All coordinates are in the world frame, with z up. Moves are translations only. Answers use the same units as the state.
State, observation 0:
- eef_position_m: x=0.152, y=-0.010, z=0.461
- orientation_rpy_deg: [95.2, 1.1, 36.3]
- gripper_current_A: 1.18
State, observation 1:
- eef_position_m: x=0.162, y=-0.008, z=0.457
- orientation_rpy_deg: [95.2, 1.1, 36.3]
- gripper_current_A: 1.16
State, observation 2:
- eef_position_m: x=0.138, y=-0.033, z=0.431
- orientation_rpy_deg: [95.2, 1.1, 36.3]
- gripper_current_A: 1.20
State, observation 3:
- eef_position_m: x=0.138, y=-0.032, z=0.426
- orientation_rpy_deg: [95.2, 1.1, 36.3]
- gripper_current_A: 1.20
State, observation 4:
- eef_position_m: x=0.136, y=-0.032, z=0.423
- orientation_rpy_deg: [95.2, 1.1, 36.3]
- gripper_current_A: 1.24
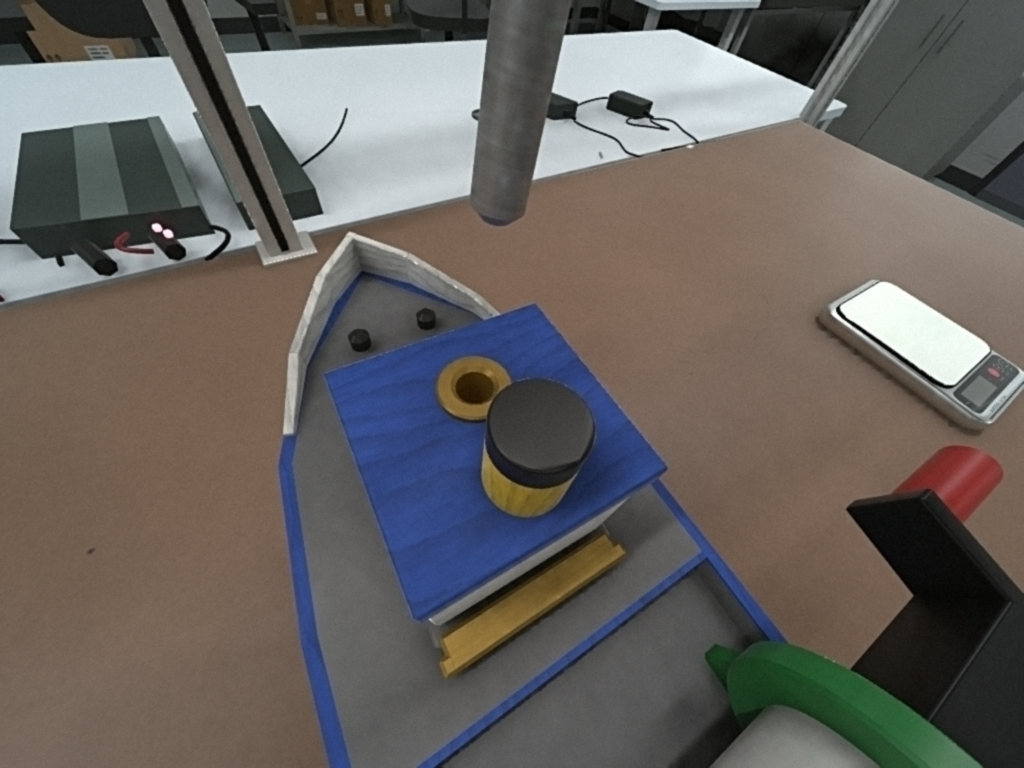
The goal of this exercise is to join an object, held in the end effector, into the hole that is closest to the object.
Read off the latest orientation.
[95.2, 1.1, 36.3]

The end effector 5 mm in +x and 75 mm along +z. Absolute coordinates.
x=0.141, y=-0.032, z=0.498
